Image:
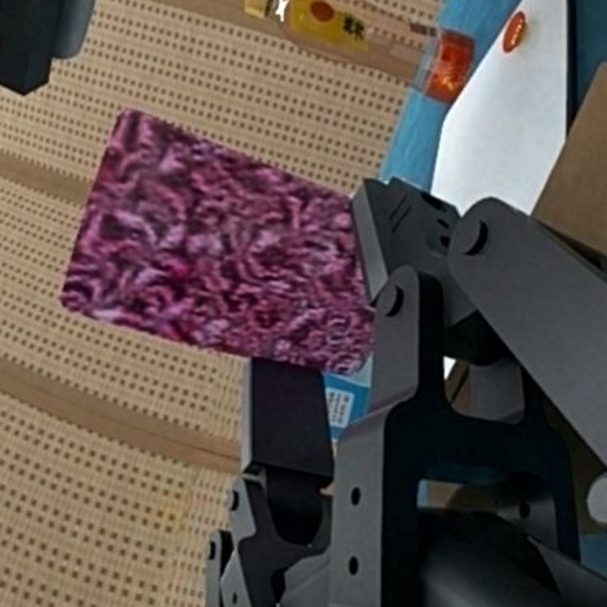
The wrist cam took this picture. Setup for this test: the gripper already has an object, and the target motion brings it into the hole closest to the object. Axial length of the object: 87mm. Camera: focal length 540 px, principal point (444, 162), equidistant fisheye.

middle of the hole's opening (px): (485, 338)
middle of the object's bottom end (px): (404, 311)
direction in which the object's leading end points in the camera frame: [0.75, 0.35, 0.57]
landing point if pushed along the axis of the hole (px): (451, 323)

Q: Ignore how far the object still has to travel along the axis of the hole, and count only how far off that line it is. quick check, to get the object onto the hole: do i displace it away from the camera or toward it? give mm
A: toward the camera, 28 mm

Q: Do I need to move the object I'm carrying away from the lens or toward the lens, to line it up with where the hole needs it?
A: I need to move it toward the lens.

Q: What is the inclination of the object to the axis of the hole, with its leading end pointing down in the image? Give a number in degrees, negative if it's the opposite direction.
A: -1

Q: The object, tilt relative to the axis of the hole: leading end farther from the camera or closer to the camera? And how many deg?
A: farther, 23°

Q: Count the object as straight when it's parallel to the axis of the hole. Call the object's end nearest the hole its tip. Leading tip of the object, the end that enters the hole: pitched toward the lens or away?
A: Away
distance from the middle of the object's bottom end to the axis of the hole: 28 mm
